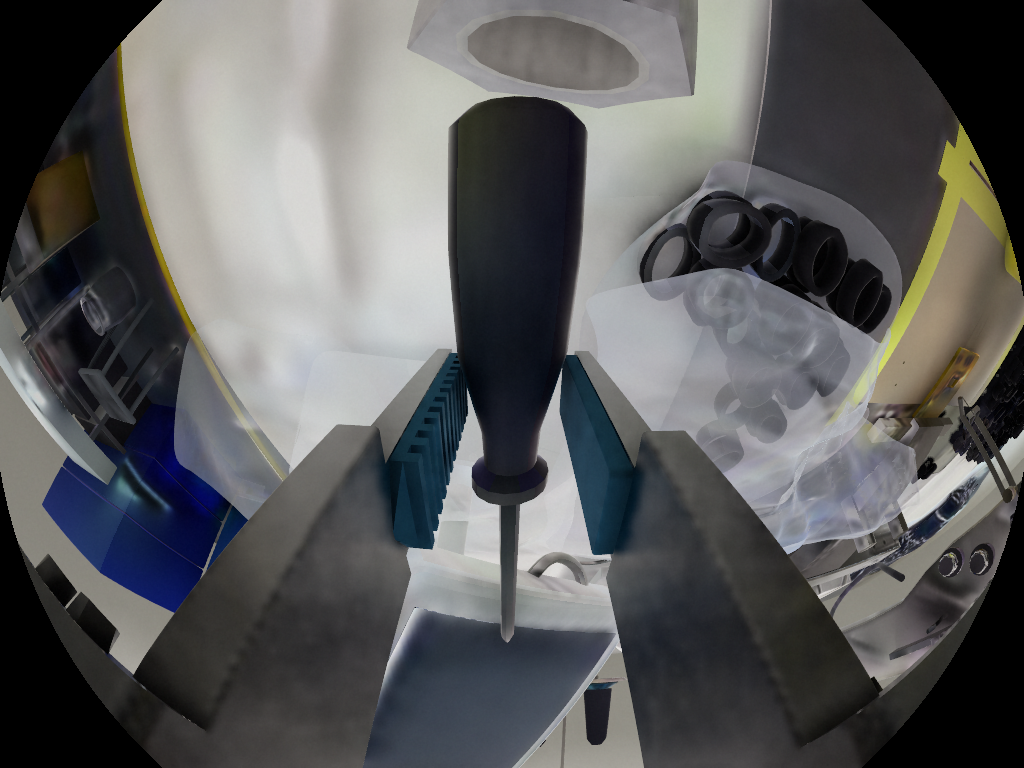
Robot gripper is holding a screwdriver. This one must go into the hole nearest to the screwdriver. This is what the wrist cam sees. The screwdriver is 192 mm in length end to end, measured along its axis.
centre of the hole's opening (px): x=554, y=58
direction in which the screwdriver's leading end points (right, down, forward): [0.02, -0.91, -0.41]
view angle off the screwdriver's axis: 71°
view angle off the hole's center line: 62°
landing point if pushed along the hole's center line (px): x=528, y=66
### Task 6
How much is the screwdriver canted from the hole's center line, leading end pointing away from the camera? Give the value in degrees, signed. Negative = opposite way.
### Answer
1
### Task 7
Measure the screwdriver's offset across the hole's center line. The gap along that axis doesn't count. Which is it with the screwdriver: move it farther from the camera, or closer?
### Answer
Move it closer to the camera, 6.1 mm.
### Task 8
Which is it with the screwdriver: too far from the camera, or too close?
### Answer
Too far from the camera, 6.1 mm.
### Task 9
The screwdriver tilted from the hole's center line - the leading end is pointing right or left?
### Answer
left
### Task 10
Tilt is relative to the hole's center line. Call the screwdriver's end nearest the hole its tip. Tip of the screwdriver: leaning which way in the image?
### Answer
Left
